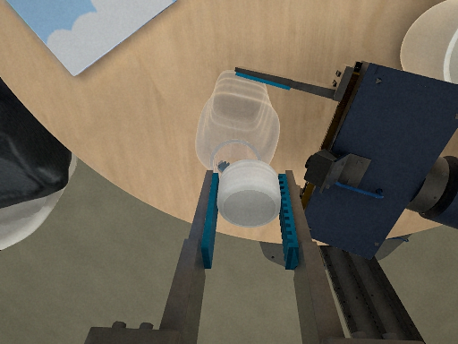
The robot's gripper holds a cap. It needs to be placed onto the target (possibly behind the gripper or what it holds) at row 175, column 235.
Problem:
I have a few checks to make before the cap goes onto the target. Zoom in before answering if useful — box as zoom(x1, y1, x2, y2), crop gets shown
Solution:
zoom(170, 120, 310, 260)
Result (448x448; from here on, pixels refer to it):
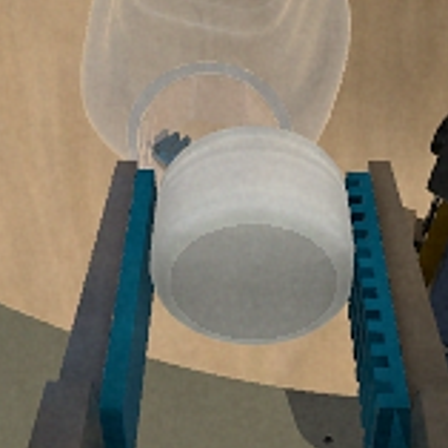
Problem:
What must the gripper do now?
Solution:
Swing the cap's rear end 11° nearer to the camera, pivoting on its leading end. Shift the cap 7.8 mm to the left and 1.0 mm further from the camera. Then guide it straight on.
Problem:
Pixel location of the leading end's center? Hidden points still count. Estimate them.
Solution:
[252, 193]
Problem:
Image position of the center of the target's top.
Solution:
[208, 179]
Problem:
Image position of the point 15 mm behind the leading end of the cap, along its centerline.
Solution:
[252, 254]
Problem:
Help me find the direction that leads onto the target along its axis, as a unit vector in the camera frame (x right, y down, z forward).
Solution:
[0.04, -0.47, 0.88]
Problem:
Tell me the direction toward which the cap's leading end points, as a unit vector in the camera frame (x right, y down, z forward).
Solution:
[0.05, -0.63, 0.77]
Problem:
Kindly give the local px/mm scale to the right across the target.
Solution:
5.4
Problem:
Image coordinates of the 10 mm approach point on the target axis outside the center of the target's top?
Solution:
[207, 207]
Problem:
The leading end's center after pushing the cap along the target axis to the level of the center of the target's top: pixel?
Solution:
[251, 174]
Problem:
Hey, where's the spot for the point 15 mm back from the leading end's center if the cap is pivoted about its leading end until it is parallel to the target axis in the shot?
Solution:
[254, 240]
